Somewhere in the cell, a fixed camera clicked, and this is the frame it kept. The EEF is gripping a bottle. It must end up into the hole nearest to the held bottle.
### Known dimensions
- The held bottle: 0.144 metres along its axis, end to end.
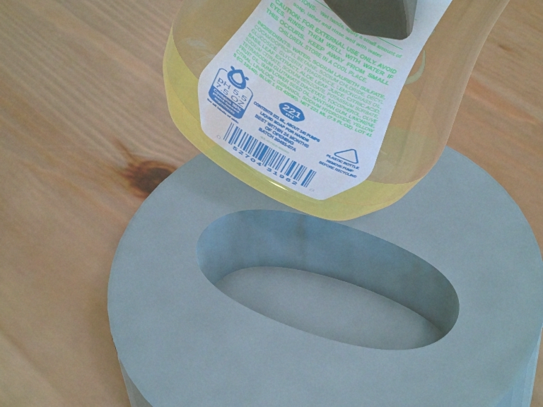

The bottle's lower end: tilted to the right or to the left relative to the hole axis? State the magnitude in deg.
Left, 19°

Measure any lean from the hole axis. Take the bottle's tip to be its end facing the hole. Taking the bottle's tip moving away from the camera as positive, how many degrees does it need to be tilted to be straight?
-15°

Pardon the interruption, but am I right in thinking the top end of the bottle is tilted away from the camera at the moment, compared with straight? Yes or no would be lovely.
No

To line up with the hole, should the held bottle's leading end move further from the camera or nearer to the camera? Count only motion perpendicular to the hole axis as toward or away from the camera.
Nearer

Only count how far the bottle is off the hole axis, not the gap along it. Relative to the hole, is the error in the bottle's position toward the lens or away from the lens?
Away from the lens

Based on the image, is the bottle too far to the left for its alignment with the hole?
Yes

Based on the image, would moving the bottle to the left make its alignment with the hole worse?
Yes

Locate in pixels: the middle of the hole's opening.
(324, 276)

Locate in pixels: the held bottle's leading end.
(276, 138)

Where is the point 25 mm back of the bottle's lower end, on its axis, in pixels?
(302, 93)

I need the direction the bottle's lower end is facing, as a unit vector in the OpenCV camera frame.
[-0.27, 0.43, 0.86]

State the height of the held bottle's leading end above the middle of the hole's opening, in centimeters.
2.7 cm

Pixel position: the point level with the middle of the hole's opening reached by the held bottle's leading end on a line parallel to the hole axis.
(281, 201)
